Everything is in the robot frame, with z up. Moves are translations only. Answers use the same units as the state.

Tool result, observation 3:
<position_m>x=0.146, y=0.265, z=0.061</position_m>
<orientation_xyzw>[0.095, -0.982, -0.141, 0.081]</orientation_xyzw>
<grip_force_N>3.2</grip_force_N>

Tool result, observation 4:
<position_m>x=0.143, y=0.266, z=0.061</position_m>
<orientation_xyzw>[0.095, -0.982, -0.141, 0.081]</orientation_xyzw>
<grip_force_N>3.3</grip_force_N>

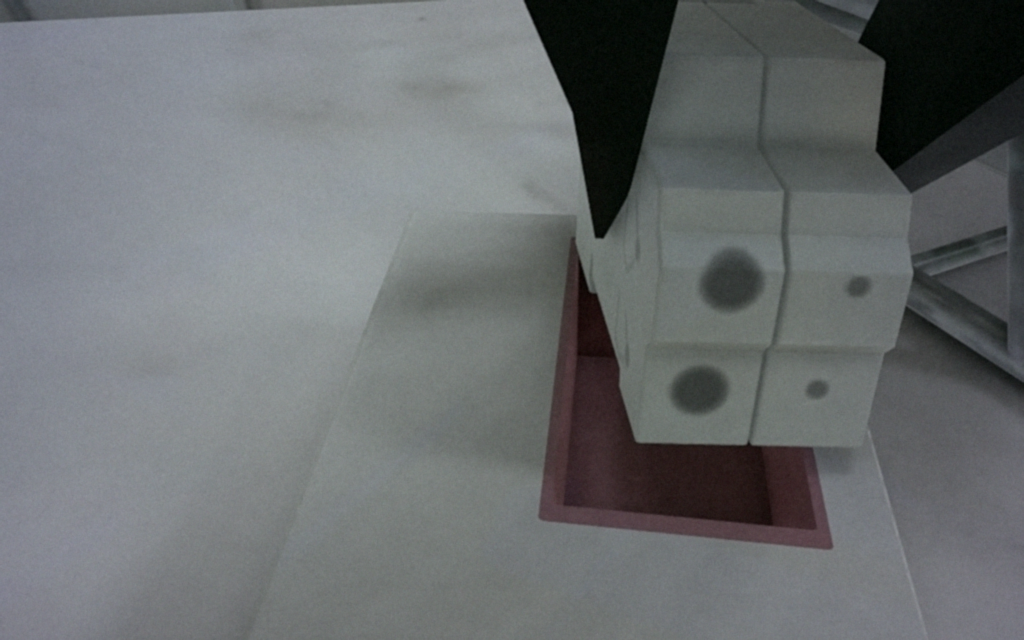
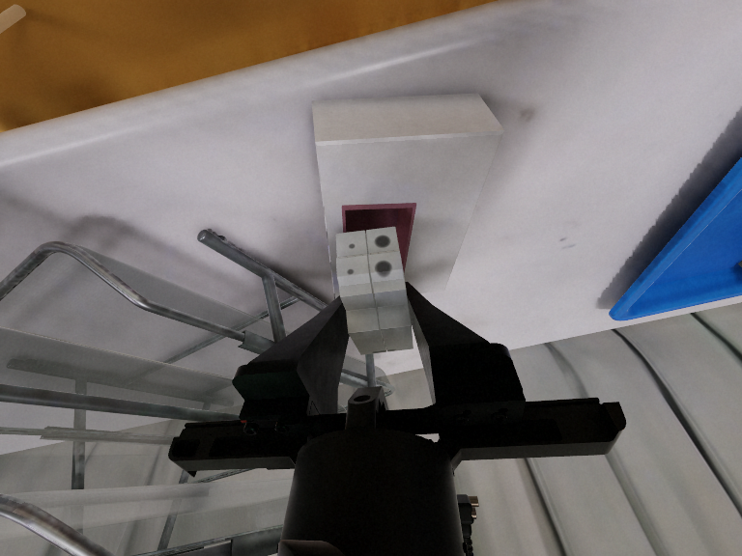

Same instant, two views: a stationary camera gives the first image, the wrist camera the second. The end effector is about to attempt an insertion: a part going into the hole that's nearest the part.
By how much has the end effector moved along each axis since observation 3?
x=-0.003, y=0.001, z=0.000
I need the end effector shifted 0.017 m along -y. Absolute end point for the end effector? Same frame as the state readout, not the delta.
x=0.143, y=0.249, z=0.061
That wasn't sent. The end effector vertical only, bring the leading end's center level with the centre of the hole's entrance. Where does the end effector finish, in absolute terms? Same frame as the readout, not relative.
x=0.143, y=0.266, z=0.055
